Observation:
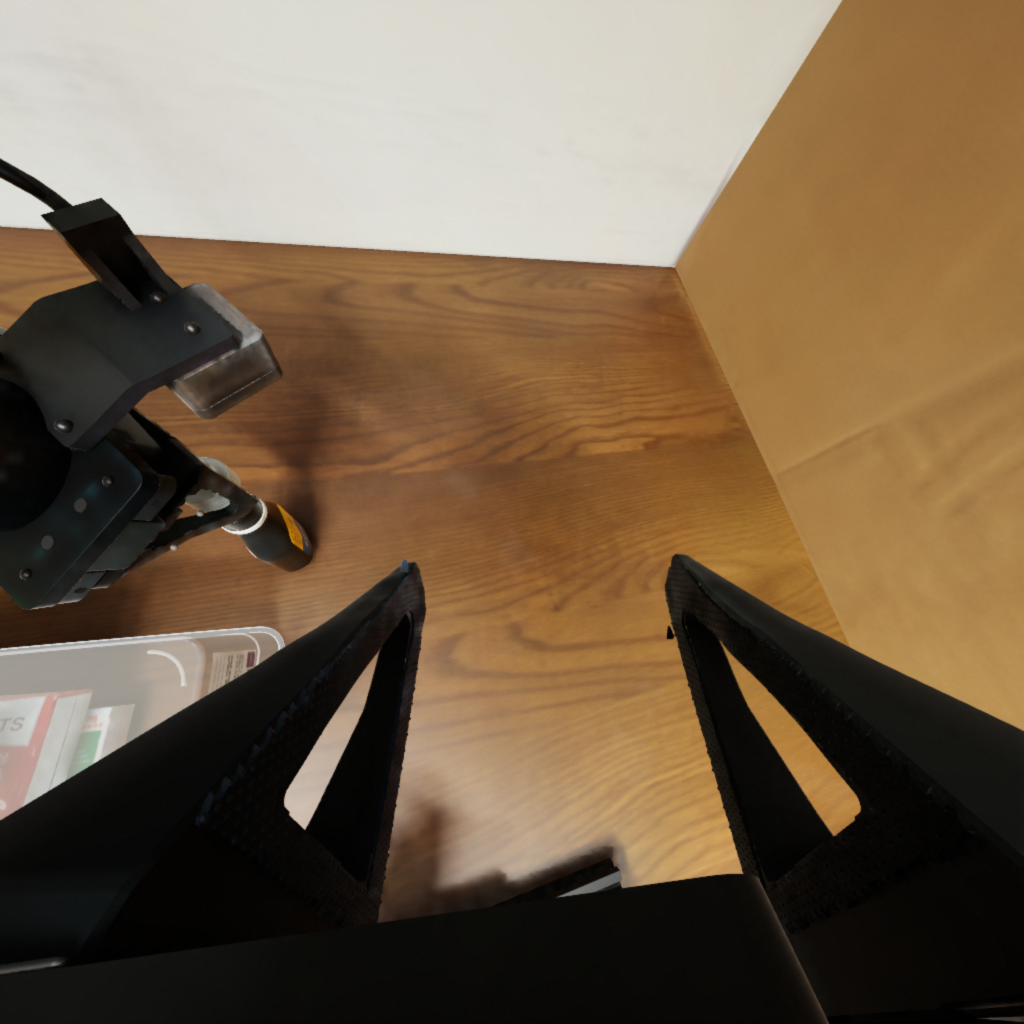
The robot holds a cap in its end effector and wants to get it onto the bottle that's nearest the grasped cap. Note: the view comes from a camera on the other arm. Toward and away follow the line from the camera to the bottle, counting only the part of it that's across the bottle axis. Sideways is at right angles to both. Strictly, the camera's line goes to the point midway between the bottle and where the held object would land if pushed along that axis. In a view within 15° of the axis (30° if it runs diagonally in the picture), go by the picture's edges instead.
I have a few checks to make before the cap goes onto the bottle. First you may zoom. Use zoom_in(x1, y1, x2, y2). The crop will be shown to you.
zoom_in(150, 430, 290, 570)
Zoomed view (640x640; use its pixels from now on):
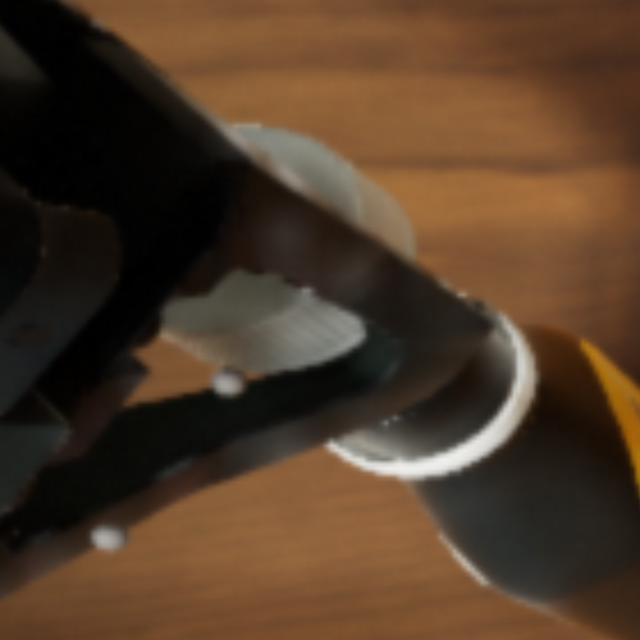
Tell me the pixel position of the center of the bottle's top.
(374, 349)
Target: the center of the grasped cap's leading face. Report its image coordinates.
(288, 268)
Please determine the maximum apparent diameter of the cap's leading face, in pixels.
267 px
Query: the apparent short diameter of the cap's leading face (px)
199 px
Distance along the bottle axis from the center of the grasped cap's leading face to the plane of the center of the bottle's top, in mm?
26.6 mm
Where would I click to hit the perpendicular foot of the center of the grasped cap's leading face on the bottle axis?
(271, 280)
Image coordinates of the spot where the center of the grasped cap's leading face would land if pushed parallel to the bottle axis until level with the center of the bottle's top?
(388, 338)
